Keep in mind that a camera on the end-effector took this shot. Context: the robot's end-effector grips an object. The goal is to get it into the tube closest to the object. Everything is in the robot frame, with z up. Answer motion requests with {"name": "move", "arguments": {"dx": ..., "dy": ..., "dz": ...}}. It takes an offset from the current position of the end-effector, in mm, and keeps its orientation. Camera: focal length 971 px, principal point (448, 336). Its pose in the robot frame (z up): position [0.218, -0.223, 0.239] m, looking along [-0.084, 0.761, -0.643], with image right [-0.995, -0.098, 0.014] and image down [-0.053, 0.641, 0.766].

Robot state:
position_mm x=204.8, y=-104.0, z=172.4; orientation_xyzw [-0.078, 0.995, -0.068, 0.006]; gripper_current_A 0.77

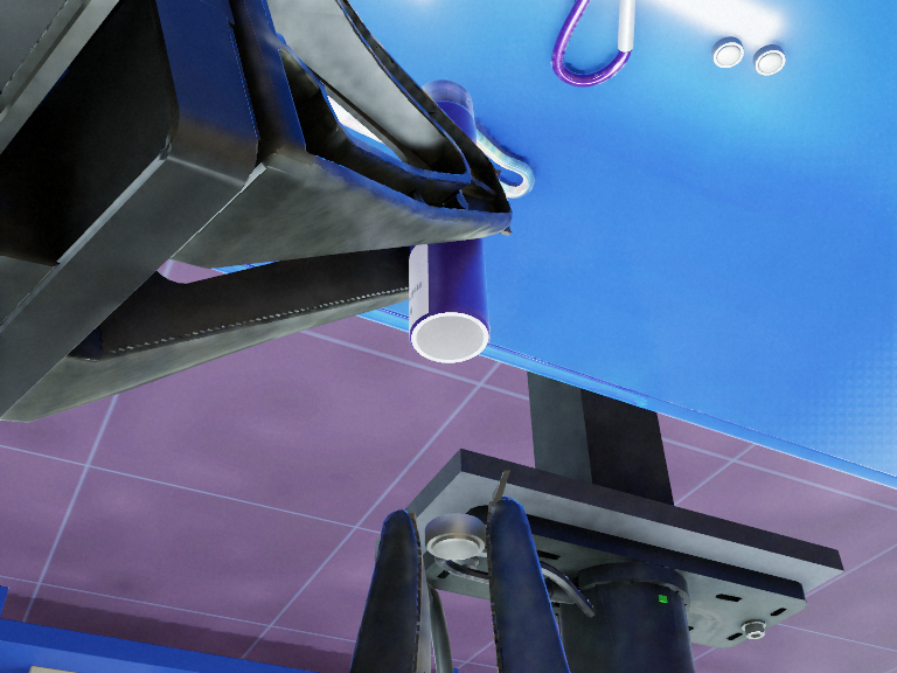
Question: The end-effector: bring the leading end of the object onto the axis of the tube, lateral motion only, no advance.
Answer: {"name": "move", "arguments": {"dx": 1.0, "dy": -6.6, "dz": 0.0}}
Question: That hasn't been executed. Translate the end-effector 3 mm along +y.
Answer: {"name": "move", "arguments": {"dx": 0.0, "dy": 3.0, "dz": 0.0}}
